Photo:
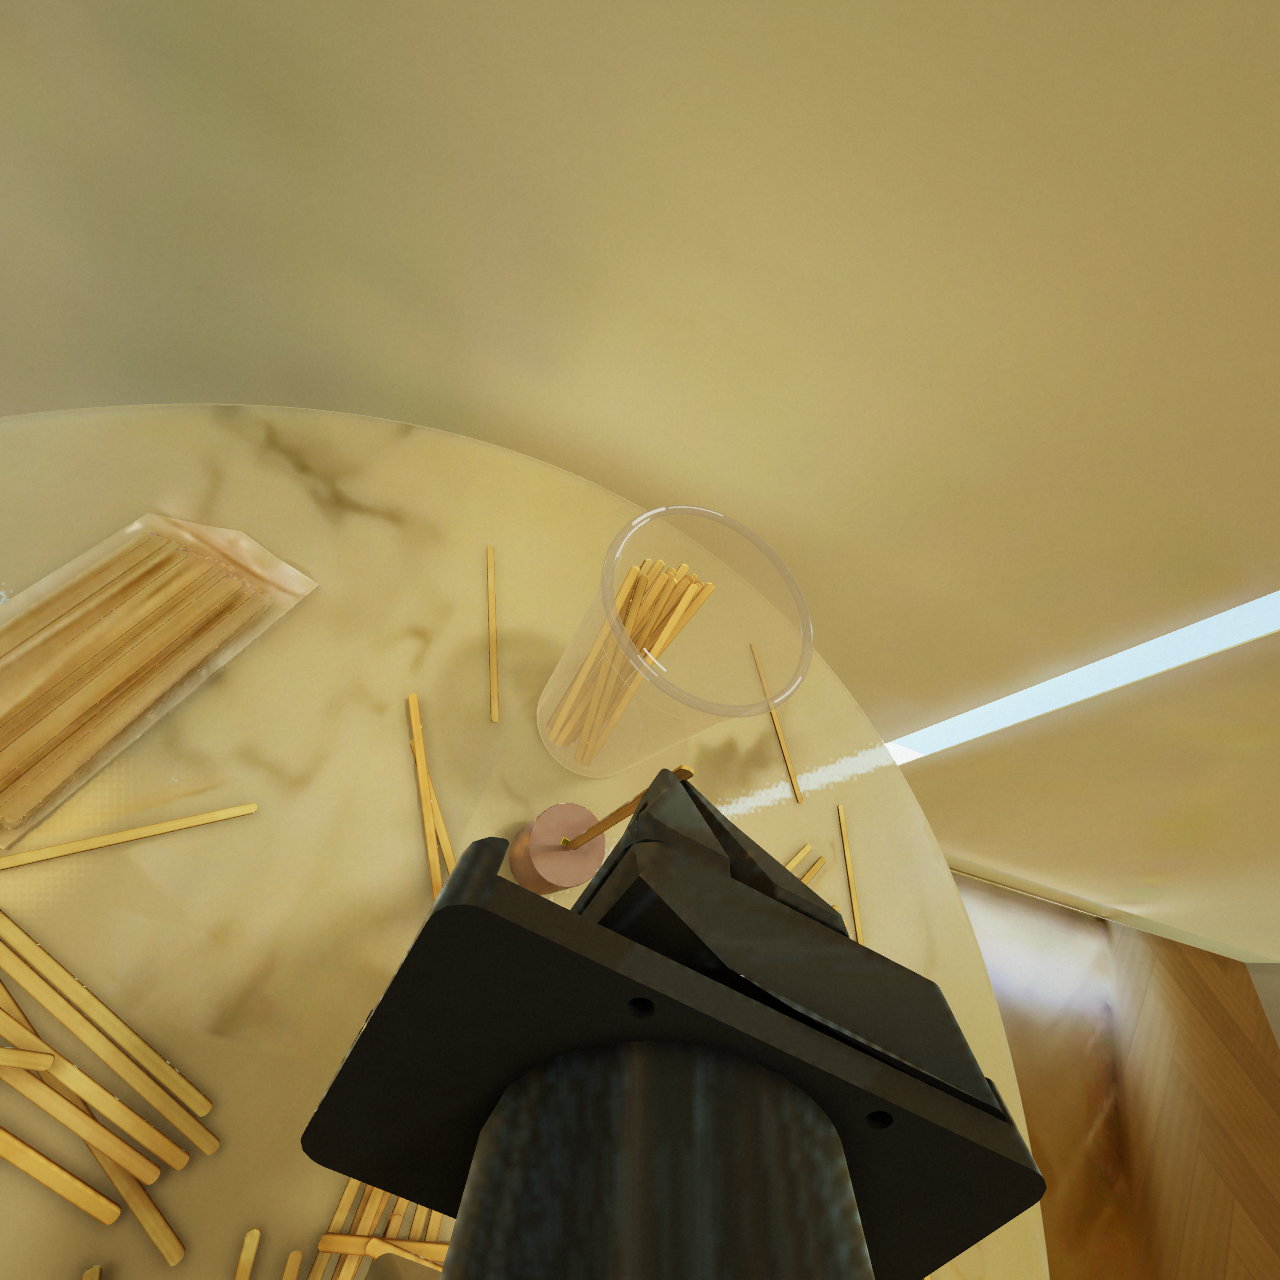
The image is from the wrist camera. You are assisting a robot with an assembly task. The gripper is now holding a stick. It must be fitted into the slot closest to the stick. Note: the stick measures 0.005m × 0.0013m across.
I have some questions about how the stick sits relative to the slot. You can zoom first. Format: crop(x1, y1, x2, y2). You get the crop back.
crop(520, 800, 620, 900)
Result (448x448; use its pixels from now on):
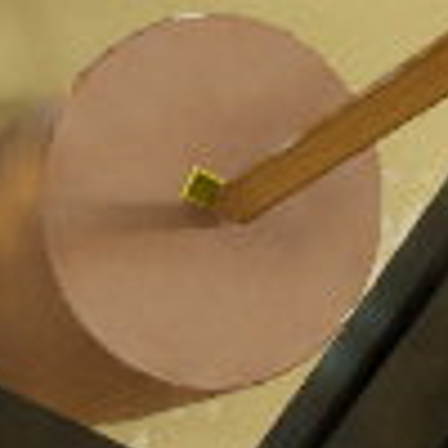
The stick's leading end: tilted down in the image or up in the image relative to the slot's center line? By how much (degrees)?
down, 2 degrees
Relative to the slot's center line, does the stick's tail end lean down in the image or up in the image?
up
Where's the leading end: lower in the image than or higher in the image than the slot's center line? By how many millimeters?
lower, 1.9 mm
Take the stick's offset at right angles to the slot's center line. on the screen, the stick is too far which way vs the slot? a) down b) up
a
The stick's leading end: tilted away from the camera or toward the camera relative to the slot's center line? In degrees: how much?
away, 1 degree
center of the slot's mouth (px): [217, 195]
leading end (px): [222, 212]
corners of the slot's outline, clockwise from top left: [196, 169], [248, 195], [238, 221], [185, 195]
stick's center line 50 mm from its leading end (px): [368, 116]
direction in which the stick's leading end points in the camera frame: [-0.38, 0.49, 0.79]
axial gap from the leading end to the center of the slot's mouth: 0.3 mm
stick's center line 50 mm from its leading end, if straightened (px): [382, 135]
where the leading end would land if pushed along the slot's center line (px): [222, 212]
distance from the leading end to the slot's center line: 1.9 mm
